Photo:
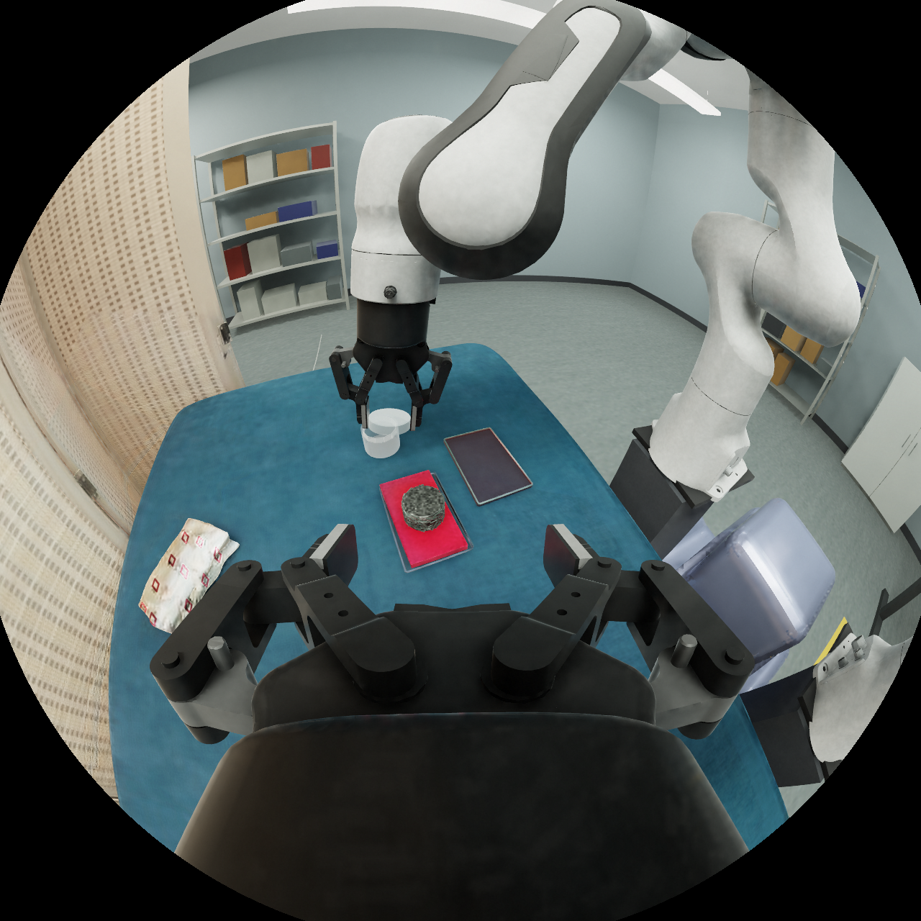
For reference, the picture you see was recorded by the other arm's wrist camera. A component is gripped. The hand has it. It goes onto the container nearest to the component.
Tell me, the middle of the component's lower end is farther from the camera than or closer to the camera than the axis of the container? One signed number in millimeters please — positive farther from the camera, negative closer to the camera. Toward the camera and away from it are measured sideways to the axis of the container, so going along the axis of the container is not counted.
-21.1
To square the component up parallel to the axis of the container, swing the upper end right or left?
left
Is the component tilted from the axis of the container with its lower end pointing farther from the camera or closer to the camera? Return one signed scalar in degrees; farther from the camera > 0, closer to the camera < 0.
-12
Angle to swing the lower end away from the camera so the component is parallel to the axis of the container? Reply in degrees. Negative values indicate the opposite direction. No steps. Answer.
12
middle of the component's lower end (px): [389, 425]
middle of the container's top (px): [379, 426]
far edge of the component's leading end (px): [387, 416]
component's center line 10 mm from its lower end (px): [389, 418]
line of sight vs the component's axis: 63°
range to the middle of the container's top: 45.9 cm
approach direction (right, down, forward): [-0.03, 0.70, 0.72]
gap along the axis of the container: 17.1 mm
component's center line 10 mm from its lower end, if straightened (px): [388, 419]
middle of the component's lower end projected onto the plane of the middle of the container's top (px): [390, 435]
